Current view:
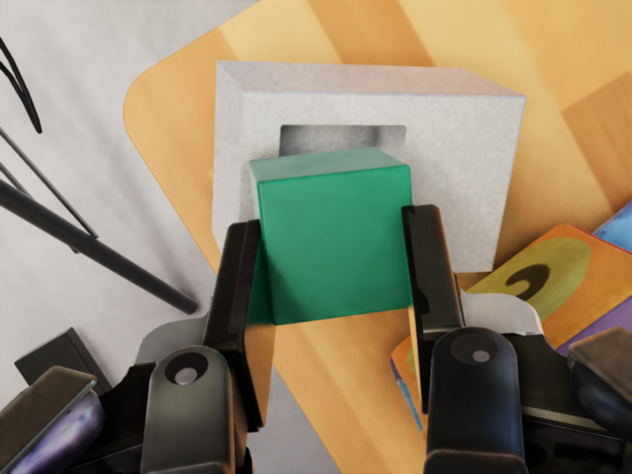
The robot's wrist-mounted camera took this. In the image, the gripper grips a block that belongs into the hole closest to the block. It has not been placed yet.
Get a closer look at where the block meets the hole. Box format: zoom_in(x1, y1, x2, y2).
zoom_in(200, 40, 480, 320)
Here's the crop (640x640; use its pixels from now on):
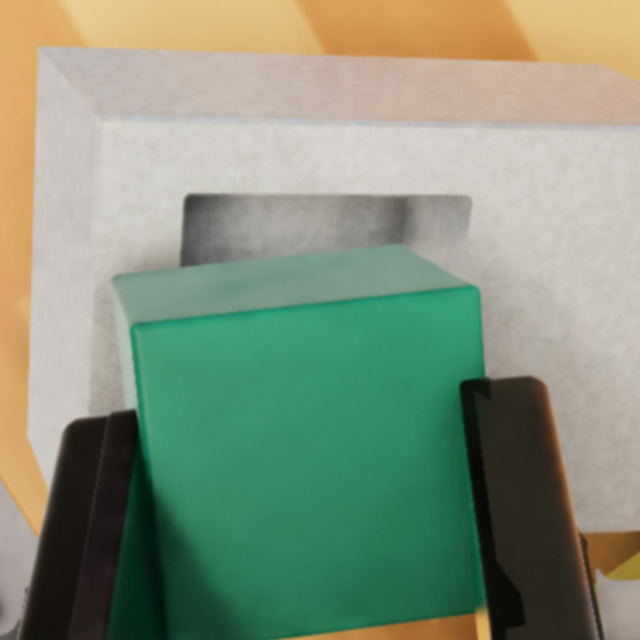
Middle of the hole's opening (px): (318, 335)
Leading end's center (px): (271, 399)
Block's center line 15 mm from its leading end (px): (293, 433)
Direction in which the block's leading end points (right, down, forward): [-0.14, -0.24, 0.96]
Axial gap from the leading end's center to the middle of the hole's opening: 5.5 mm
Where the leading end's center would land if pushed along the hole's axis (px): (256, 380)
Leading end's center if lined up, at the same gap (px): (335, 354)

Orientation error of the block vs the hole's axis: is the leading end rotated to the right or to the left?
Right

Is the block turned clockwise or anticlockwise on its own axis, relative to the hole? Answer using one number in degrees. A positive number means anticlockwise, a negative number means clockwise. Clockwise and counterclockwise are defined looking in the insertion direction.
8

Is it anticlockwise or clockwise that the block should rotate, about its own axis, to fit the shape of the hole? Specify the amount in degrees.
Clockwise, 8°

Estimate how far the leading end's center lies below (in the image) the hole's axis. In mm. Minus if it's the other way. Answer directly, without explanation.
4.2

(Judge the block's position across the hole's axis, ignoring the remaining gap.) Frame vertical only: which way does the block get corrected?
Toward the top

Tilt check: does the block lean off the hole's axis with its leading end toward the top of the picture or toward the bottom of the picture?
Down

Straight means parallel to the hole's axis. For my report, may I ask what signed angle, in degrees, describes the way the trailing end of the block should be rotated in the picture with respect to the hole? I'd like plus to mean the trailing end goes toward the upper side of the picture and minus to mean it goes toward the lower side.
-11°
